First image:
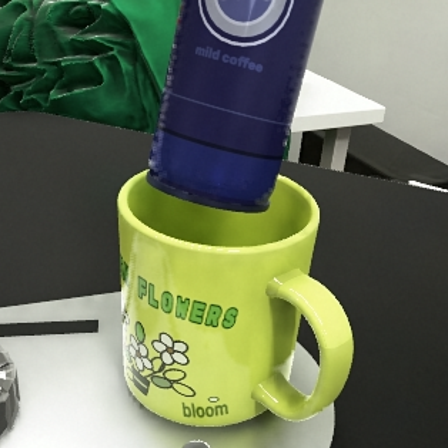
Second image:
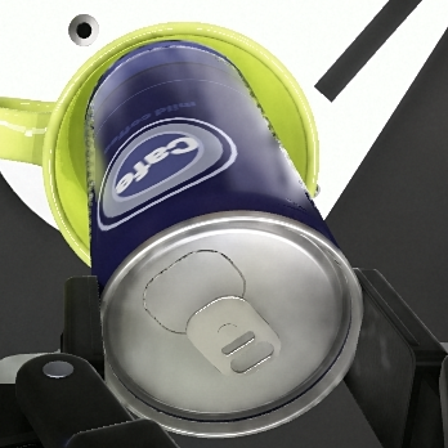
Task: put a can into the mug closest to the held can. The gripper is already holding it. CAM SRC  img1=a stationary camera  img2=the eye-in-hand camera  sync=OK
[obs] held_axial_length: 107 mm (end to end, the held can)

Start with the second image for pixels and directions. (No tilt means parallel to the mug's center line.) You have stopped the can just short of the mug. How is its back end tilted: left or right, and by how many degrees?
Right, 3°
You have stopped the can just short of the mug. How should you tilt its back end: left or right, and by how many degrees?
Left, 3°
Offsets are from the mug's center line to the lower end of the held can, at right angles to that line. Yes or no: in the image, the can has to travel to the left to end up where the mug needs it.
No
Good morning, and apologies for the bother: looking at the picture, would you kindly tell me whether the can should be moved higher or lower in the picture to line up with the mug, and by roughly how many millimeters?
Lower, by 13.5 mm
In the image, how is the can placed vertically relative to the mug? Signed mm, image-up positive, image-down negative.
+13.5 mm
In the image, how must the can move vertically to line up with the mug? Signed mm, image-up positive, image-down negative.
-13.5 mm
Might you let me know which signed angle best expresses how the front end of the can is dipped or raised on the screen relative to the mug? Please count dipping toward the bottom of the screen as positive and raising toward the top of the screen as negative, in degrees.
-17°
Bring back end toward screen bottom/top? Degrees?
Toward screen top, 17°
